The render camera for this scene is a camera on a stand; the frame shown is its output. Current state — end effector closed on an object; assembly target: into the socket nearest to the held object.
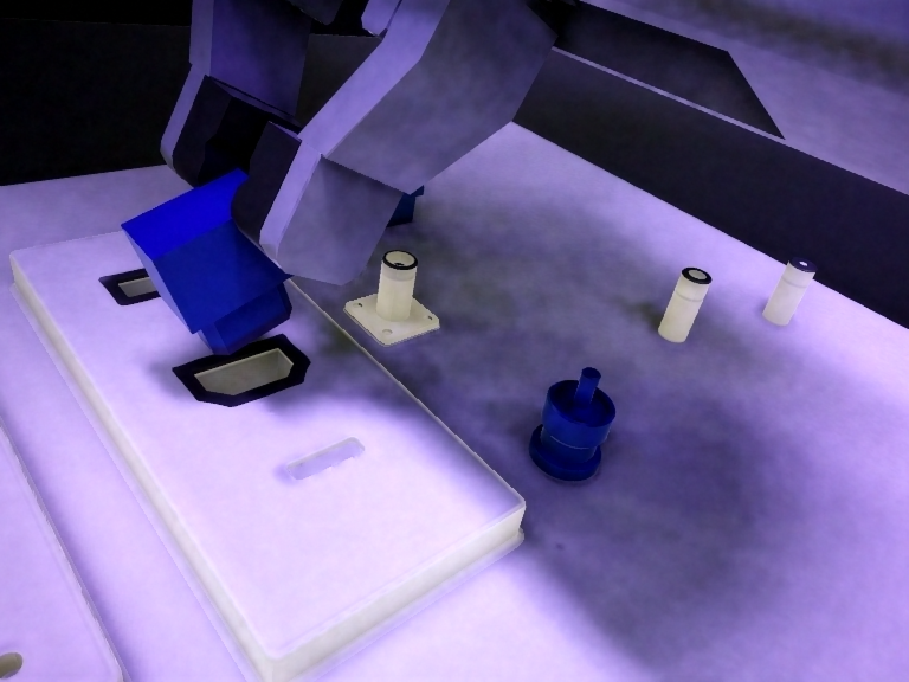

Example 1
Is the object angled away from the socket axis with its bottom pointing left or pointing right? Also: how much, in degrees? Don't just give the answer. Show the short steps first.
Bottom at [249, 325]
20 mm back along its center line: [212, 242]
If it were straight, that would be at [249, 229]
The difference has a component of 36.8 px left
At about 6.28 px/mm, that's 36.8 / 6.28 = 5.9 mm
Its top leans asin(5.9 / 20) = 17° that way, so its bottom points right
Answer: Right, 17°

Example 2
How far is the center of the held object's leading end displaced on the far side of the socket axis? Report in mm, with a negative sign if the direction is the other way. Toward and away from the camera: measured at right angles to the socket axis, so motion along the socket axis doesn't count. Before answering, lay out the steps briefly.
Bottom at [249, 325], socket at [248, 371]
Gap along the axis ≈ 10.8 mm
Pushed straight in, it lands at [249, 370]
Its miss has a component of 0.4 px away from the camera
Scale that way ≈ 3.27 px/mm
Offset = 0.4 / 3.27 = 0.1 mm
Answer: 0.1

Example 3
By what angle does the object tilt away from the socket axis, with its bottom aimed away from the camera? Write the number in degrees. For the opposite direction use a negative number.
9

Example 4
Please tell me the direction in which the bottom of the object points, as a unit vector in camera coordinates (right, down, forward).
[0.09, 0.66, 0.74]

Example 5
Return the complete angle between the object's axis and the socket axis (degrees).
19°
